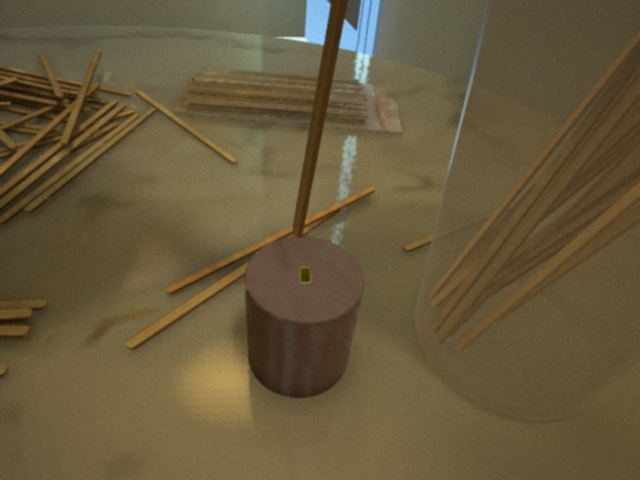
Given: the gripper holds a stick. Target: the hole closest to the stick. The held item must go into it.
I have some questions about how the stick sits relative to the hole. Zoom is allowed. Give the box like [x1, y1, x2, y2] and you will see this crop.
[220, 140, 370, 290]
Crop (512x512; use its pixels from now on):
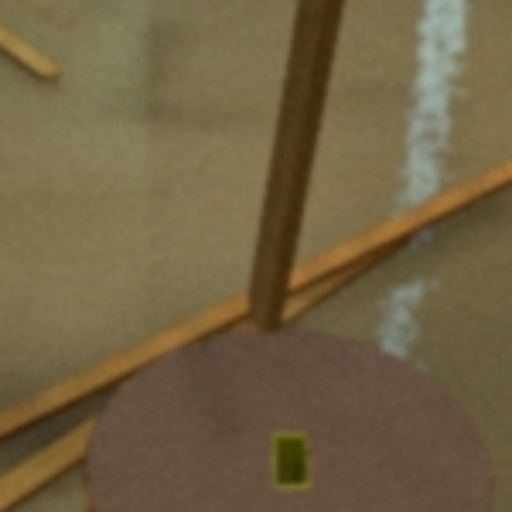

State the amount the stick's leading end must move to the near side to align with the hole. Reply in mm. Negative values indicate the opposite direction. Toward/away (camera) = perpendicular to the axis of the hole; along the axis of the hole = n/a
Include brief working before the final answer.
Leading end at (261, 325), hole at (290, 459)
Gap along the axis ≈ 17.3 mm
Pushed straight in, it lands at (253, 457)
Its miss has a component of 0.7 px to the near side
Scale that way ≈ 7.21 px/mm
Offset = 0.7 / 7.21 = 0.1 mm
Answer: -0.1

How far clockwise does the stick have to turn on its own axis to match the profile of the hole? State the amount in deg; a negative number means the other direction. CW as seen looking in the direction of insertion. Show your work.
Across its leading end, its midline runs from (255, 326) to (268, 324)
Matched to the hole, that would run from (254, 324) to (268, 326)
So it's rolled about 21° counterclockwise
Answer: 21

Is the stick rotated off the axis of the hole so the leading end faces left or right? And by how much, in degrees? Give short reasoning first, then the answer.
Leading end at (261, 325)
20 mm back along its center line: (294, 143)
If it were straight, that would be at (273, 142)
The difference has a component of 21.7 px right
At about 12.07 px/mm, that's 21.7 / 12.07 = 1.8 mm
Its upper end leans asin(1.8 / 20) = 5° that way, so its leading end points left
Answer: Left, 5 degrees
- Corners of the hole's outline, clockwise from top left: (274, 435), (305, 435), (307, 485), (275, 484)
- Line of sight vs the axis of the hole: 44 degrees
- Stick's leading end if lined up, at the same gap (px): (302, 327)
